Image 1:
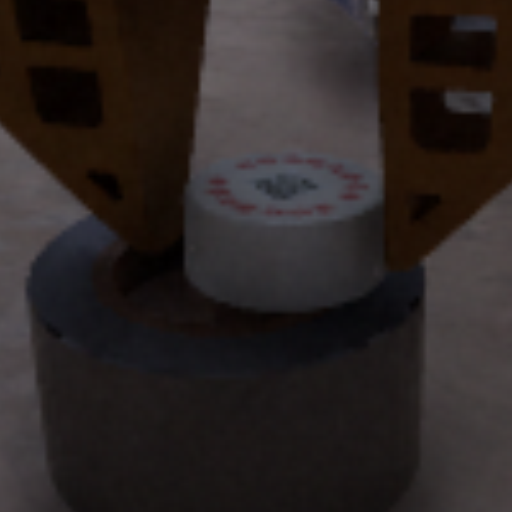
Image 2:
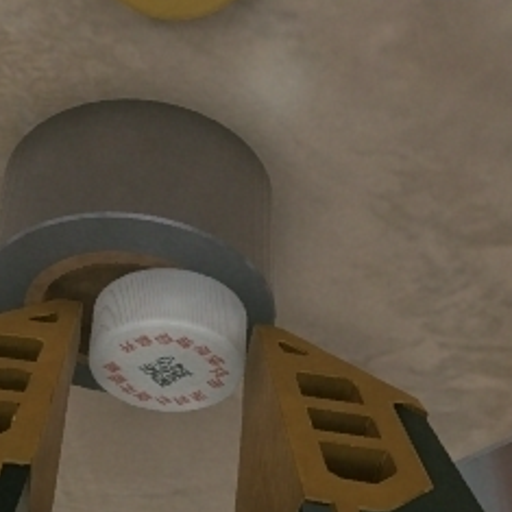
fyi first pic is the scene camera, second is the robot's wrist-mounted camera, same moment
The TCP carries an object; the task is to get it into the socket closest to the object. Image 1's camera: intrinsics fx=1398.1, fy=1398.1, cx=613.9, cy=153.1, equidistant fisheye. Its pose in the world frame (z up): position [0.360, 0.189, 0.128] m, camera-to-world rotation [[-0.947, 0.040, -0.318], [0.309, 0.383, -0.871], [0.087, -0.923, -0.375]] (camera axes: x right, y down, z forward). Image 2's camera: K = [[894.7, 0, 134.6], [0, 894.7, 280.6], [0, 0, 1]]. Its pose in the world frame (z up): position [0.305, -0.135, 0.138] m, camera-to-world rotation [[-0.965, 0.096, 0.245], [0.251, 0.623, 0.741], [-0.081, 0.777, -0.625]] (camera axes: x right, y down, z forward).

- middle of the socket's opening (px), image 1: (225, 268)
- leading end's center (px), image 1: (286, 265)
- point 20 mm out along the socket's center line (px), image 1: (221, 143)
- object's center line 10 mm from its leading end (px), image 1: (285, 203)
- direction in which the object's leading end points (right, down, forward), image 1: [-0.08, 0.93, 0.35]
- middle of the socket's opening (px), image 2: (124, 317)
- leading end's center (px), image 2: (169, 318)
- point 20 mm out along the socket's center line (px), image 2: (115, 402)
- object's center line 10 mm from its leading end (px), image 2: (166, 359)
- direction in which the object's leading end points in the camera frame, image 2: [0.09, -0.76, 0.65]
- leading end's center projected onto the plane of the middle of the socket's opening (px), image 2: (170, 316)
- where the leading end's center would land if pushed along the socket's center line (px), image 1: (286, 268)
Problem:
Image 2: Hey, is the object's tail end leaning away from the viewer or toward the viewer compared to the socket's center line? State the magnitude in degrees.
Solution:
2° toward
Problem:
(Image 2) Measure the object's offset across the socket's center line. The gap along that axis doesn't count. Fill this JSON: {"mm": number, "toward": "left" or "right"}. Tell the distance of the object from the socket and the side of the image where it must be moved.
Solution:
{"mm": 9.0, "toward": "left"}
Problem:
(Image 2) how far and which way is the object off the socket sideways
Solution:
9.0 mm right
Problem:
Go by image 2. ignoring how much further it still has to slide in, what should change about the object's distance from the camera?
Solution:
make it farther
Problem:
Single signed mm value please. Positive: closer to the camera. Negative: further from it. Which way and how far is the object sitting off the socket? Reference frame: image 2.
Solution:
1.8
